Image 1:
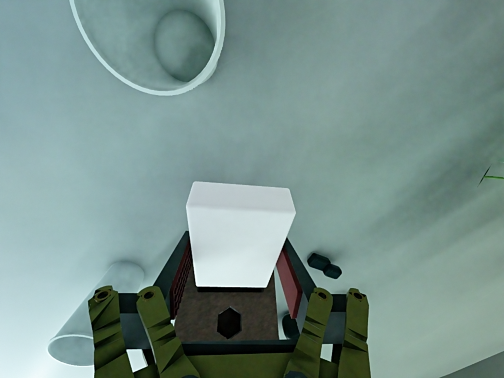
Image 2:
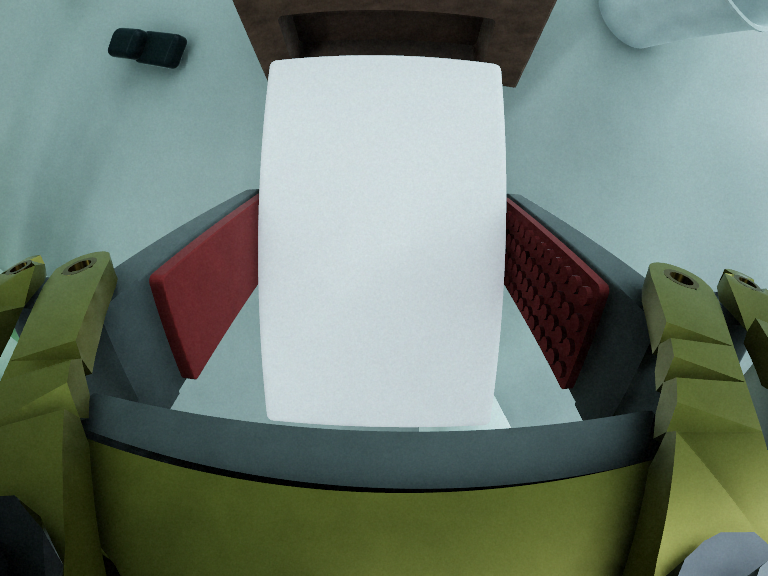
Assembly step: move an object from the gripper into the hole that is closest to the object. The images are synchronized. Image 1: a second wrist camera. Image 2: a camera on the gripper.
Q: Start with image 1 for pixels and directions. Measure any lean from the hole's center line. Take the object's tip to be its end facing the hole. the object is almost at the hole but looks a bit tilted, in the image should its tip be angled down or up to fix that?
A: its tip should be angled up.
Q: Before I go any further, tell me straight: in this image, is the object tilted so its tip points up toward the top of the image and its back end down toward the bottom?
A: No
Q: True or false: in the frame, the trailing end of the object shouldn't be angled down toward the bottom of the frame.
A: False
